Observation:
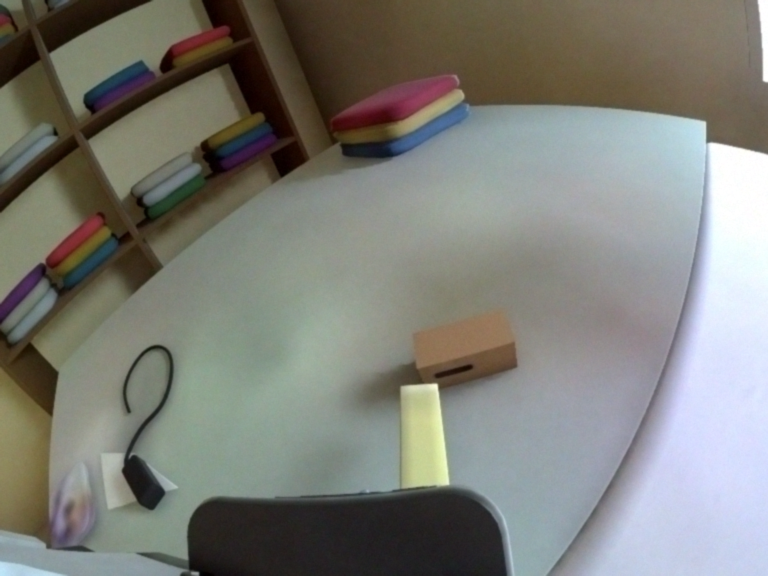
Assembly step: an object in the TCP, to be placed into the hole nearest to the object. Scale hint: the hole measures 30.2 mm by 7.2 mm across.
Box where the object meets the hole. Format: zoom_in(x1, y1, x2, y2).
zoom_in(300, 290, 530, 520)
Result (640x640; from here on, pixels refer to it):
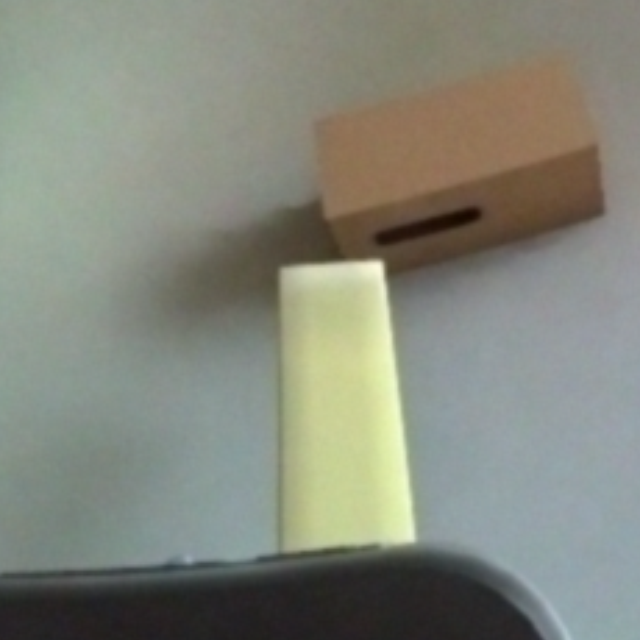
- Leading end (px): x=330, y=268
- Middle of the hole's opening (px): x=427, y=226
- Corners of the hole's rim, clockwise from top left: x=371, y=233, x=479, y=204, x=482, y=220, x=377, y=248
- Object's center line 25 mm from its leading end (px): x=334, y=339
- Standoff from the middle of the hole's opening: 19.2 mm
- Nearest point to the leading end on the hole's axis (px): x=439, y=283
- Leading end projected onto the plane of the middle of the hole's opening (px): x=322, y=209
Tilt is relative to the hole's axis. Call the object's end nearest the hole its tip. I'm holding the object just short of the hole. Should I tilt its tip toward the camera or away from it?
Toward the camera.
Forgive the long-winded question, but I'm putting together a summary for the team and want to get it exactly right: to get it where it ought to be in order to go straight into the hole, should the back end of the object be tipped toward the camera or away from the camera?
Away
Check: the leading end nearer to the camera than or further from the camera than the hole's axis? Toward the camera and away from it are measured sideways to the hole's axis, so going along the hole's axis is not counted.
Nearer
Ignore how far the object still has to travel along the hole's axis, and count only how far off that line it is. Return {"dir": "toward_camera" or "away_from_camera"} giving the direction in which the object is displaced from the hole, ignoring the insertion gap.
{"dir": "toward_camera"}
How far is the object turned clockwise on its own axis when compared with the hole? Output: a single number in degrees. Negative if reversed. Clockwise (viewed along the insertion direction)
13
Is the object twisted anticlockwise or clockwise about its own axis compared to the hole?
Clockwise
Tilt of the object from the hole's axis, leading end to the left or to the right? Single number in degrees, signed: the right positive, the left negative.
1
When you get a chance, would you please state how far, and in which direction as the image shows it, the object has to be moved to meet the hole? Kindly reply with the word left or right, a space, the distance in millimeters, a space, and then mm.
right 26.9 mm
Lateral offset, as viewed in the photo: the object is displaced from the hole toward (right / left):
Left
